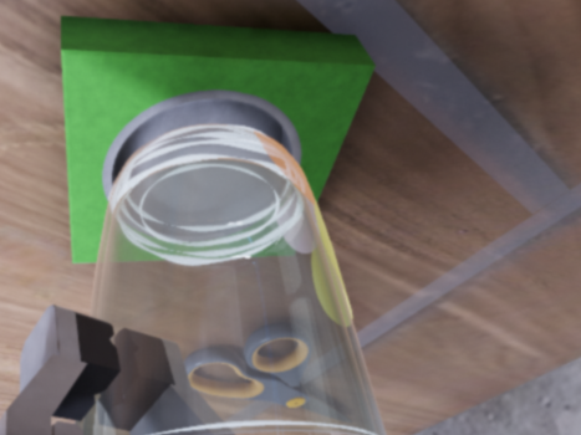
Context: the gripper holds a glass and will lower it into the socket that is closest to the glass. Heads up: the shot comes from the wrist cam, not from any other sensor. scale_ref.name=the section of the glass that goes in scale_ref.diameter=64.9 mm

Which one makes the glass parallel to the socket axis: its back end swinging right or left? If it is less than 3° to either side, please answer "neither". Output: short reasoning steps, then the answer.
Leading end at (208, 180)
50 mm back along its center line: (219, 318)
If it were straight, that would be at (239, 303)
The difference has a component of 23.5 px left
At about 3.55 px/mm, that's 23.5 / 3.55 = 6.6 mm
Its back end leans asin(6.6 / 50) = 8° that way, so its leading end points right
Final answer: Right
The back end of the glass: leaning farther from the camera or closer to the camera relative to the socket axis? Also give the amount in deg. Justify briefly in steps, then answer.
If it were straight, the glass would be seen about 44° from end-on
It's seen about 52° from end-on
Its back end leans 52 - 44 = 8° farther from the camera, so its leading end points closer to the camera
Final answer: Farther, 8°
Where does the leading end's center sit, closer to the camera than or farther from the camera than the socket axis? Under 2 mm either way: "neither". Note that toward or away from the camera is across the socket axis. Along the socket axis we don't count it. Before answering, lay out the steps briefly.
Leading end at (208, 180), socket at (203, 176)
Gap along the axis ≈ 13.0 mm
Pushed straight in, it lands at (201, 154)
Its miss has a component of 21.2 px closer to the camera
Scale that way ≈ 2.1 px/mm
Offset = 21.2 / 2.1 = 10.1 mm
Final answer: Closer
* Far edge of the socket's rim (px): (218, 233)
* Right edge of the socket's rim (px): (292, 153)
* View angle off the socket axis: 44°
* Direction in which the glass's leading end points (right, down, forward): [-0.06, -0.86, 0.50]
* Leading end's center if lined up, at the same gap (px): (210, 201)
